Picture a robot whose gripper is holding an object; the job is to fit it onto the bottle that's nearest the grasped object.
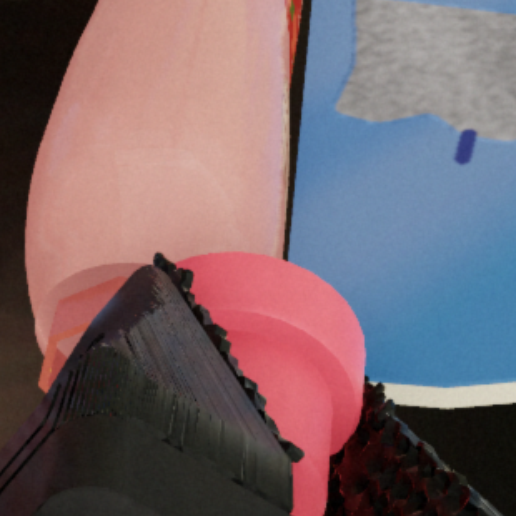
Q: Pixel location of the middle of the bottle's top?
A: [131, 381]
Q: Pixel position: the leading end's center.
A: [241, 348]
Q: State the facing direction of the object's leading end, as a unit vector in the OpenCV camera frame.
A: [0.06, -0.49, 0.87]
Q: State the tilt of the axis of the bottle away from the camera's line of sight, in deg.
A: 51.2 degrees
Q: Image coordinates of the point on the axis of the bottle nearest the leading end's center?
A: [125, 412]
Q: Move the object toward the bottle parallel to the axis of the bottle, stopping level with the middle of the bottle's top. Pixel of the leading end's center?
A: [245, 317]
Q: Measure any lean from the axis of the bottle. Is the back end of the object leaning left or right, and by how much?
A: Left, 1.6°
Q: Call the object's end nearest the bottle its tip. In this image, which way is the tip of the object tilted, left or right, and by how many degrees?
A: Right, 1.6 degrees
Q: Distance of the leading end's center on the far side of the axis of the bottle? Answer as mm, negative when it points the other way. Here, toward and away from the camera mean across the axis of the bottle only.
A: -18.3
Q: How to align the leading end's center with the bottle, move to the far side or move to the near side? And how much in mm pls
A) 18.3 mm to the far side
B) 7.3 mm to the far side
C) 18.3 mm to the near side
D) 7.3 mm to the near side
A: A
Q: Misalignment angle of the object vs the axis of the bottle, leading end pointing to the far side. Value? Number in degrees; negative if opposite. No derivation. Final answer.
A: 4.9
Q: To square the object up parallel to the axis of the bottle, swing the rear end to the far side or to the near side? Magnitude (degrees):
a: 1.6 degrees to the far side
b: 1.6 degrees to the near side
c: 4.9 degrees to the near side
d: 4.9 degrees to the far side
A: d
